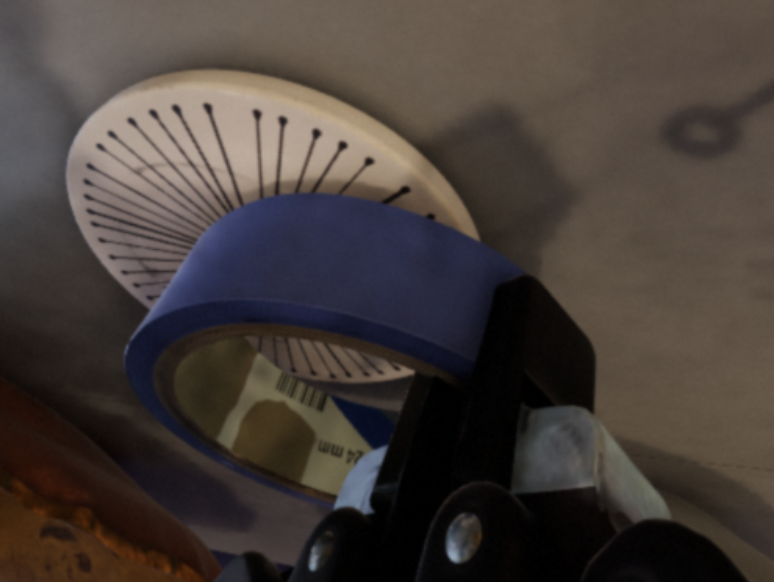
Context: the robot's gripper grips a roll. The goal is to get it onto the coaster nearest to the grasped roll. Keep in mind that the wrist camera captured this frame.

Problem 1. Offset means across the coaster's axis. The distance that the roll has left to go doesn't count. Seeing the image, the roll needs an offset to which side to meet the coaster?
The left
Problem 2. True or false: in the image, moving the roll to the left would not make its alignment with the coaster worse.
True
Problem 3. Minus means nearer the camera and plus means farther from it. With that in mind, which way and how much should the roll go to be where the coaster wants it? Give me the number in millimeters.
-3.2 mm
